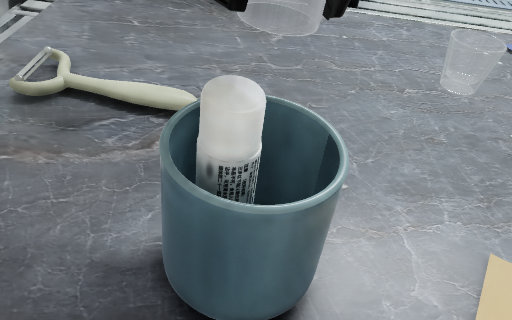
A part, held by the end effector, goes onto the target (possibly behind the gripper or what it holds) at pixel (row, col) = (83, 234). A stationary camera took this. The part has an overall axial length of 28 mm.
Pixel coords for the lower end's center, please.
x=277, y=18
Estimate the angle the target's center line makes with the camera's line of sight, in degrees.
60°
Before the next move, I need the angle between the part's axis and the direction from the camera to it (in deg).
70°
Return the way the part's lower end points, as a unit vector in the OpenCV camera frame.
[-0.17, 0.77, 0.62]
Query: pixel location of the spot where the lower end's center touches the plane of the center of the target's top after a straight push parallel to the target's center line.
x=266, y=94
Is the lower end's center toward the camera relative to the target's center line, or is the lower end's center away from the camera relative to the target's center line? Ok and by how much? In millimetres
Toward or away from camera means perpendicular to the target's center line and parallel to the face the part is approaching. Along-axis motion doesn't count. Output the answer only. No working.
Toward, 4.6 mm
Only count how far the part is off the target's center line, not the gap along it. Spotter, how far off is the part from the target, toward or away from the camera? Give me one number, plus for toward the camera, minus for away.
+4.6 mm
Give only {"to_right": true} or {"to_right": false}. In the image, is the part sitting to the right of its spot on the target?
{"to_right": true}
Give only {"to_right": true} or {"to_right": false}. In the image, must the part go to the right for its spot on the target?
{"to_right": false}
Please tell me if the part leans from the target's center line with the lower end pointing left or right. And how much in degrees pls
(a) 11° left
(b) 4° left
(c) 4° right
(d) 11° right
b
